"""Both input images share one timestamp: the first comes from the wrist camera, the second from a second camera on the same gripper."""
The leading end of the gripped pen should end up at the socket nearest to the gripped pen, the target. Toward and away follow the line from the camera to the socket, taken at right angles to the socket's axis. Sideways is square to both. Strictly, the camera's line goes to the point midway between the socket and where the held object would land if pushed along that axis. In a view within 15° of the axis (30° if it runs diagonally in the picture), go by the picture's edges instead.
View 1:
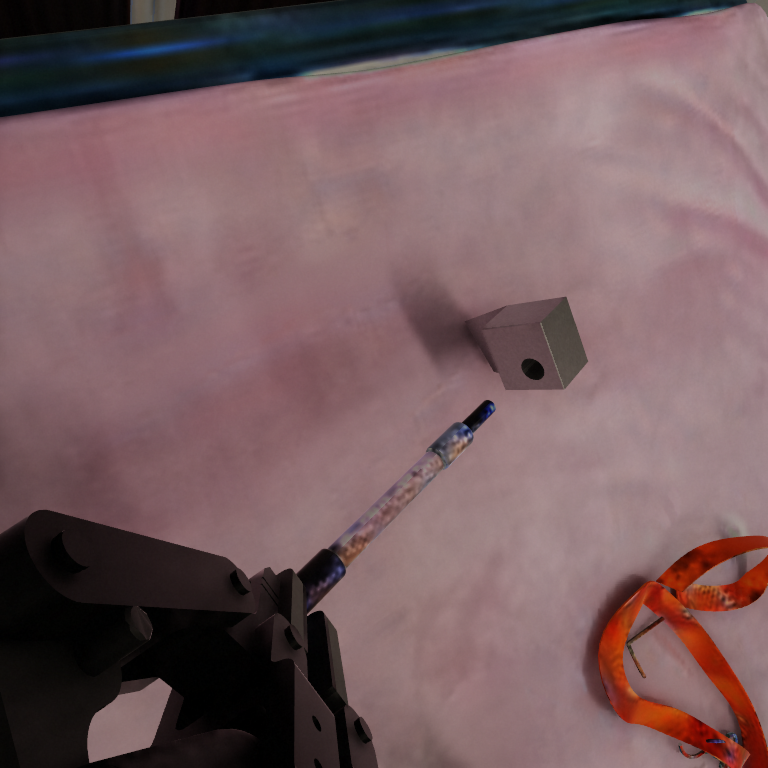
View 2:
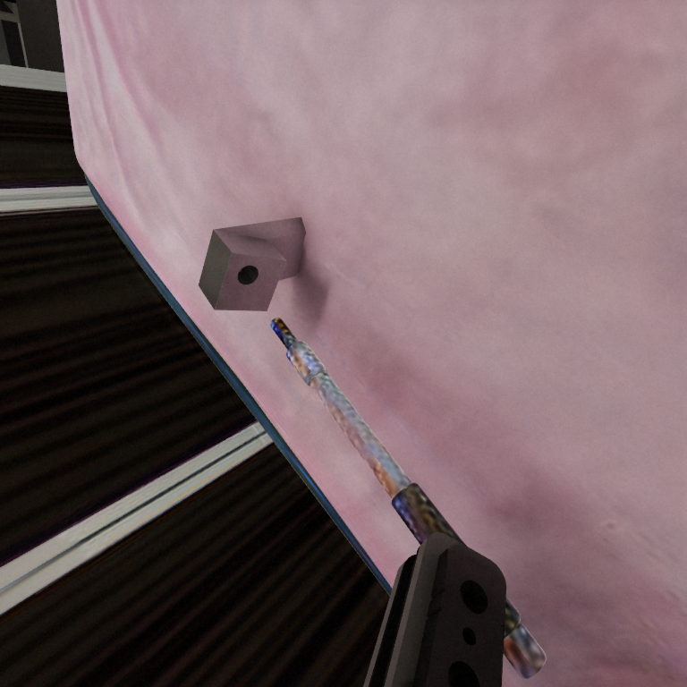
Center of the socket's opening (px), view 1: [532, 369]
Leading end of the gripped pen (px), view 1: [490, 405]
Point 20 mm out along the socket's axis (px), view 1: [509, 394]
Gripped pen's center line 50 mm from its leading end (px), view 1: [414, 481]
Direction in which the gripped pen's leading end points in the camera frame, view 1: [0.64, -0.51, 0.57]
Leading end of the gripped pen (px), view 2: [275, 321]
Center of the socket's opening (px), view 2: [248, 275]
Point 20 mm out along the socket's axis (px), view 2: [266, 297]
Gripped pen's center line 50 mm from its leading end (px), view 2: [335, 401]
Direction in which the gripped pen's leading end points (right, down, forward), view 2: [-0.56, -0.64, 0.53]
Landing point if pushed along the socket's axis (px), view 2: [243, 281]
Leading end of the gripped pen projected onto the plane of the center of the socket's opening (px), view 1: [531, 361]
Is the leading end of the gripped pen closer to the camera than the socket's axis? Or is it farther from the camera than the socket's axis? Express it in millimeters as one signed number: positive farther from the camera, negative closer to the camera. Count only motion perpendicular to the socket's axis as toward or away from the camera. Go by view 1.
-3.2
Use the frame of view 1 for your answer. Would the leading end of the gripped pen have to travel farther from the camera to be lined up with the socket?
Yes
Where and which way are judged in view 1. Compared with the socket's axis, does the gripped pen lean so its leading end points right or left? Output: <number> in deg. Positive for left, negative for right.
-1.1
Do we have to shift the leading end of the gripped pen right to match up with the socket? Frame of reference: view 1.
Yes
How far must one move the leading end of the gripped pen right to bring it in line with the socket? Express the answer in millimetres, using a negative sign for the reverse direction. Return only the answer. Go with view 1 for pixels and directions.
2.6
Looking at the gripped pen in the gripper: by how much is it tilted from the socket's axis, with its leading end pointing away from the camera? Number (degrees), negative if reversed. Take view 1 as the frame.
0.8
